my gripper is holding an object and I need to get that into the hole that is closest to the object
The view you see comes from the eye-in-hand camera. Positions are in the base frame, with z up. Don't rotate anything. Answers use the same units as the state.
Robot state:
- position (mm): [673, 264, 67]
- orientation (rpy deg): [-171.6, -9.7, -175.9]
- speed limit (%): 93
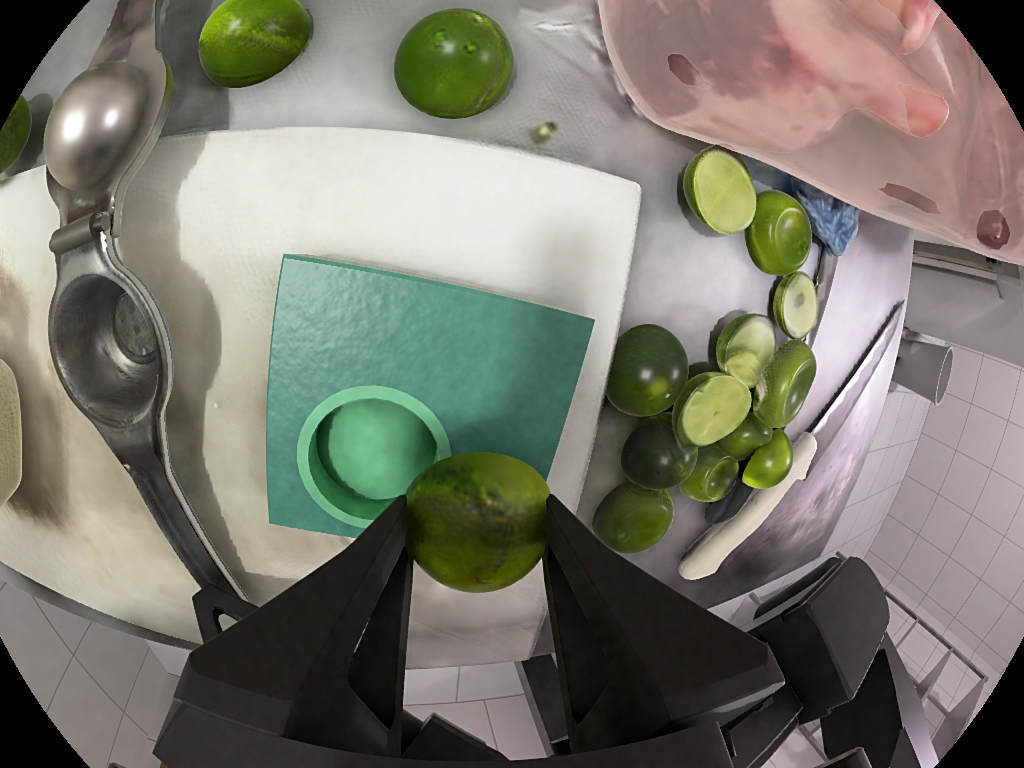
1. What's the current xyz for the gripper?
[673, 264, 67]
